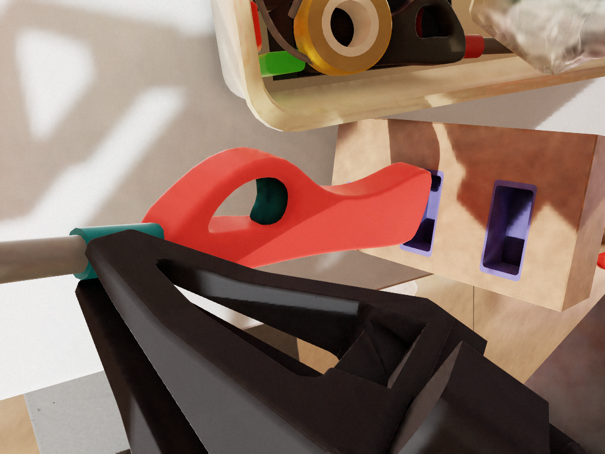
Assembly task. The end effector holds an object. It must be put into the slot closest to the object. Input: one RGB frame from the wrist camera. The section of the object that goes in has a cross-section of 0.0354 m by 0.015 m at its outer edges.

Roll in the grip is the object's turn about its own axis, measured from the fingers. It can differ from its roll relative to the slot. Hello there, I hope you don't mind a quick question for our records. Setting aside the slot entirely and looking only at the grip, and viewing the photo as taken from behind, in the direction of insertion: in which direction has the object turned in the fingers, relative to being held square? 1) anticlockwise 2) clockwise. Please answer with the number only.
1
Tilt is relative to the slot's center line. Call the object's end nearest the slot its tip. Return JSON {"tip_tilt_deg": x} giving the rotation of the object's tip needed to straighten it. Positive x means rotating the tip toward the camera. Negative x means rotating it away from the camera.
{"tip_tilt_deg": 5}
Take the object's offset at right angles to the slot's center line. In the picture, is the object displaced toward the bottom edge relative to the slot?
No
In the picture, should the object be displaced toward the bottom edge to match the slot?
Yes
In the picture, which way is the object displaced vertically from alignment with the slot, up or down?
Up
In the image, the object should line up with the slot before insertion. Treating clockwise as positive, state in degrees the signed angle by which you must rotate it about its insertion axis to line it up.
-8°
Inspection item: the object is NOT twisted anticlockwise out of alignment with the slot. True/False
True
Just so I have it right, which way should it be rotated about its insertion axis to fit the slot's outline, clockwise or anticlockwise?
Anticlockwise
